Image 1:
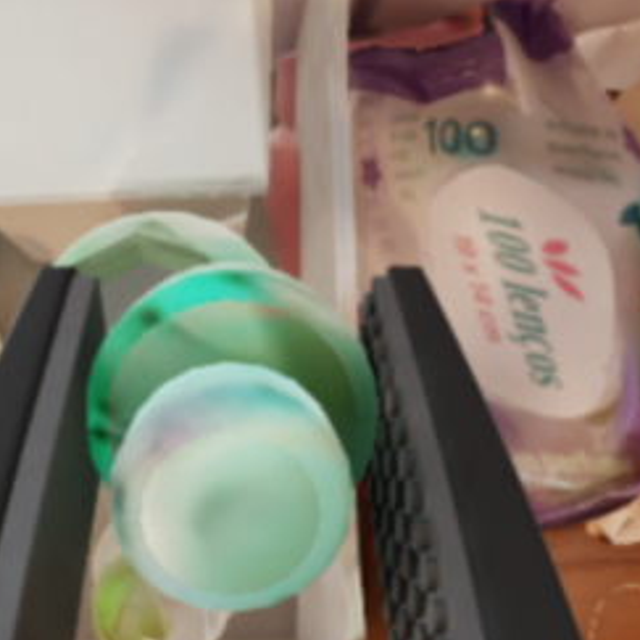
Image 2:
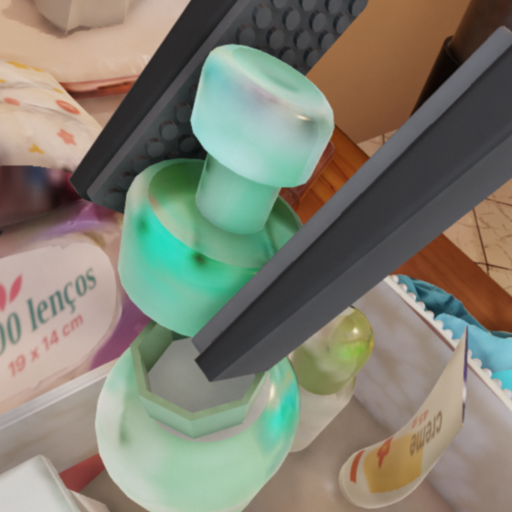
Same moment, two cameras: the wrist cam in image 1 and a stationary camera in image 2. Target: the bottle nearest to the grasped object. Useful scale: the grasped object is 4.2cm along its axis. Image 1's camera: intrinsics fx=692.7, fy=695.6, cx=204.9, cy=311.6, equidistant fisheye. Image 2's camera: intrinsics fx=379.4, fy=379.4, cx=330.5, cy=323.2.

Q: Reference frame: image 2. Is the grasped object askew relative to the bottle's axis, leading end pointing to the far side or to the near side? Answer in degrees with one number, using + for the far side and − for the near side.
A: -7

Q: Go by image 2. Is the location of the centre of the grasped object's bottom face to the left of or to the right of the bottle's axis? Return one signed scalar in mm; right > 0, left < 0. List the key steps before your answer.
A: Leading end at (207, 276), bottle at (203, 353)
Gap along the axis ≈ 5.7 mm
Pushed straight on, it lands at (207, 291)
Its miss has a component of 5.8 px right
Scale that way ≈ 4.85 px/mm
Offset = 5.8 / 4.85 = 1.2 mm
Final answer: 1.2

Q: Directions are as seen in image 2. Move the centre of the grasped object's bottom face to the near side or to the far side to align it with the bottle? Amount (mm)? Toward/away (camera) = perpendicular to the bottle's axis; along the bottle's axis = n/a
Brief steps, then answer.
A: Leading end at (207, 276), bottle at (203, 353)
Gap along the axis ≈ 5.7 mm
Pushed straight on, it lands at (207, 291)
Its miss has a component of 61.2 px to the far side
Scale that way ≈ 3.99 px/mm
Offset = 61.2 / 3.99 = 15.3 mm
Final answer: 15.3 mm to the near side

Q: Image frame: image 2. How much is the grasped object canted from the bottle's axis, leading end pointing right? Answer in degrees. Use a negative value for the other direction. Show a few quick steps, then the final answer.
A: Leading end at (207, 276)
30 mm back along its center line: (252, 154)
If it were straight, that would be at (205, 157)
The difference has a component of 48.8 px right
At about 6.7 px/mm, that's 48.8 / 6.7 = 7.3 mm
Its rear end leans asin(7.3 / 30) = 14° that way, so its leading end points left
Final answer: -14

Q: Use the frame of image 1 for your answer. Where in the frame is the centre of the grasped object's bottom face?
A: (231, 387)

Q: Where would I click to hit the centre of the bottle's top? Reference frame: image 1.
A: (142, 327)

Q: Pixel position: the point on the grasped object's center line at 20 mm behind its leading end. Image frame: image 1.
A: (231, 431)

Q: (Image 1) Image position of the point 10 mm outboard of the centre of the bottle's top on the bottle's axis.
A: (134, 318)

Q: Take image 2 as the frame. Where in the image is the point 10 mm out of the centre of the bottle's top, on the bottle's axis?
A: (202, 330)

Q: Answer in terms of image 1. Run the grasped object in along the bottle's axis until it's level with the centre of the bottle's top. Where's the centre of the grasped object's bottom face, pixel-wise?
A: (230, 388)
